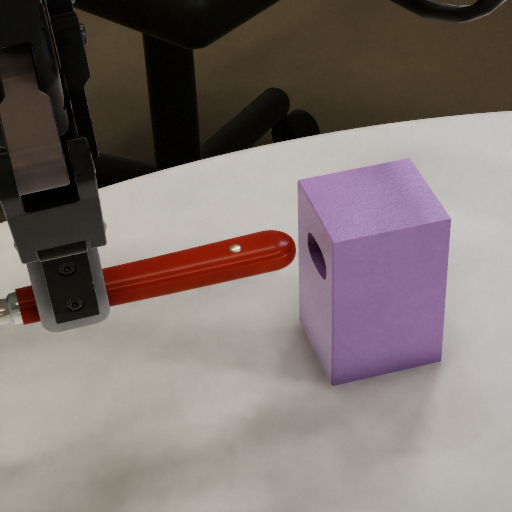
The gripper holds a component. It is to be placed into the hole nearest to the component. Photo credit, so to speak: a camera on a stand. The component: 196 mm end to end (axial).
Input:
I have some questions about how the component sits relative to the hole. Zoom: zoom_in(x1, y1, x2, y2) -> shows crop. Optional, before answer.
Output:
zoom_in(60, 80, 340, 360)
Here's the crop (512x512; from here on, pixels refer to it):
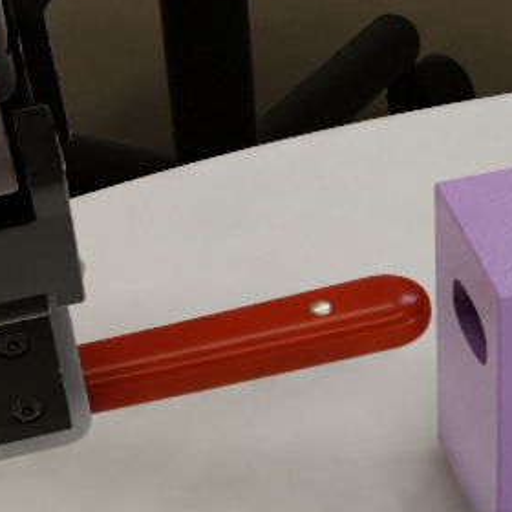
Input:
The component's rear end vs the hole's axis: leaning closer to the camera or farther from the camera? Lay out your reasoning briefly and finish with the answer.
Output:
If it were straight, the component would be seen about 77° from end-on
It's seen about 79° from end-on
Its rear end leans 79 - 77 = 2° farther from the camera, so its leading end points closer to the camera
=> farther
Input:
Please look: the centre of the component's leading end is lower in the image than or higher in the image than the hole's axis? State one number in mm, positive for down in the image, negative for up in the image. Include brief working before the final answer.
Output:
Leading end at [429, 300], hole at [469, 321]
Gap along the axis ≈ 7.1 mm
Pushed straight in, it lands at [466, 293]
Its miss has a component of 28.4 px up in the image
Scale that way ≈ 5.53 px/mm
Offset = 28.4 / 5.53 = 5.1 mm
=> -5.1
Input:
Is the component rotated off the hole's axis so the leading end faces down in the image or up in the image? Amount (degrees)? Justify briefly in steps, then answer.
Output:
Leading end at [429, 300]
50 mm back along its center line: [160, 369]
If it were straight, that would be at [158, 356]
The difference has a component of 13.0 px down in the image
At about 5.67 px/mm, that's 13.0 / 5.67 = 2.3 mm
Its rear end leans asin(2.3 / 50) = 3° that way, so its leading end points up in the image
=> up, 3 degrees
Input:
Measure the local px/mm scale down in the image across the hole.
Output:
5.5
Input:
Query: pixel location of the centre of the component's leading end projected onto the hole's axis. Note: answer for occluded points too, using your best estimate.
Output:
[432, 329]
